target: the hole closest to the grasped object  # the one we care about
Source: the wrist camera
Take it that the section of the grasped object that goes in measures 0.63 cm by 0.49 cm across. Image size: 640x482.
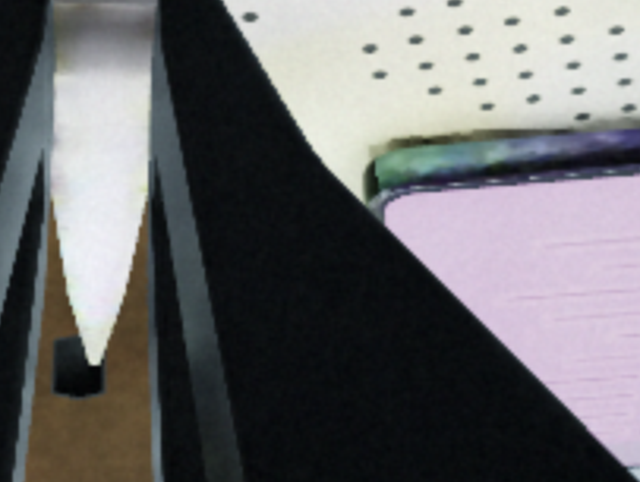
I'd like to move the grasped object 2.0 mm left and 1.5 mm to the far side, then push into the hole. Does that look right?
No. Tilt the grasped object's back end 9° to the far side, pivoting on its leading end. Then make that move, and guide it straight in.
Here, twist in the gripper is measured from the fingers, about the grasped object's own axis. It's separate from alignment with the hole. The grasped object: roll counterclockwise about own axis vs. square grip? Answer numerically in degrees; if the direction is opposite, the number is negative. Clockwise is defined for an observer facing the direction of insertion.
0
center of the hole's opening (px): (79, 366)
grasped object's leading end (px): (95, 339)
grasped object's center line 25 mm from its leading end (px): (97, 282)
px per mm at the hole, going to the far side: 7.3
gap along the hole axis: 12.2 mm
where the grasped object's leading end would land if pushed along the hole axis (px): (93, 377)
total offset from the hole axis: 2.5 mm
